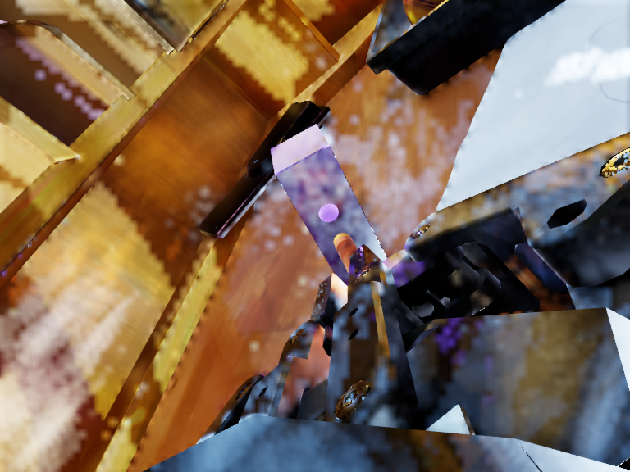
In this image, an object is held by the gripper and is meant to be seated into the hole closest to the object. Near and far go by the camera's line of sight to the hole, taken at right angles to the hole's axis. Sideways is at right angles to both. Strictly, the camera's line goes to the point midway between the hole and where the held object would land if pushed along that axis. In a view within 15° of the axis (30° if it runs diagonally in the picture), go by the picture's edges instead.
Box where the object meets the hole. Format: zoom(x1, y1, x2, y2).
zoom(280, 190, 380, 290)
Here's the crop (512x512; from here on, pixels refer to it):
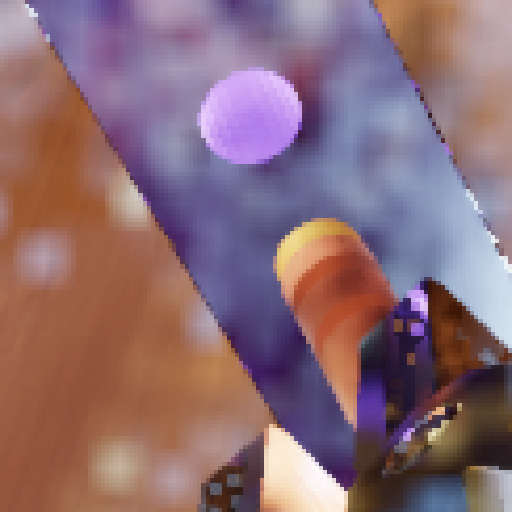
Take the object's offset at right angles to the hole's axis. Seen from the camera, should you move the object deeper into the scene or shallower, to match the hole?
Shallower
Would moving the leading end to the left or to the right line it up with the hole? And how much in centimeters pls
0.07 cm left
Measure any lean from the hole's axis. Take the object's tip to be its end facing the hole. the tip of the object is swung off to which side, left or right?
left
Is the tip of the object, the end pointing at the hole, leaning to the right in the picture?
No
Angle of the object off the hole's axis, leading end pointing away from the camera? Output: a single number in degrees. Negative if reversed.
-7
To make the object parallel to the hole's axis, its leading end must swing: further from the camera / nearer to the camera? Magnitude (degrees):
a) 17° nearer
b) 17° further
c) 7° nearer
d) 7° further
d
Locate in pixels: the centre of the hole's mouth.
(250, 117)
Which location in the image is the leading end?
(317, 256)
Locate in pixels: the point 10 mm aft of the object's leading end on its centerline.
(354, 322)
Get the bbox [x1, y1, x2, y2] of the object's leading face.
[273, 217, 360, 294]
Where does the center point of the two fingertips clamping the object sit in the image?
(420, 482)
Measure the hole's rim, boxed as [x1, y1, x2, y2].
[200, 70, 301, 163]
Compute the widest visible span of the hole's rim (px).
102
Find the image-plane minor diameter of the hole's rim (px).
92
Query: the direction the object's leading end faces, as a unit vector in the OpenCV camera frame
[-0.24, -0.52, 0.82]
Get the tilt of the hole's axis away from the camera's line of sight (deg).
26
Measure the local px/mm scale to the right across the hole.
11.5
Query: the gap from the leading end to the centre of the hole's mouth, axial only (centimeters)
1.36
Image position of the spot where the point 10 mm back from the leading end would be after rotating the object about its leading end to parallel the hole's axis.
(341, 313)
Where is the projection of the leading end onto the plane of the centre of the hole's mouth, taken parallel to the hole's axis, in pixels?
(288, 186)
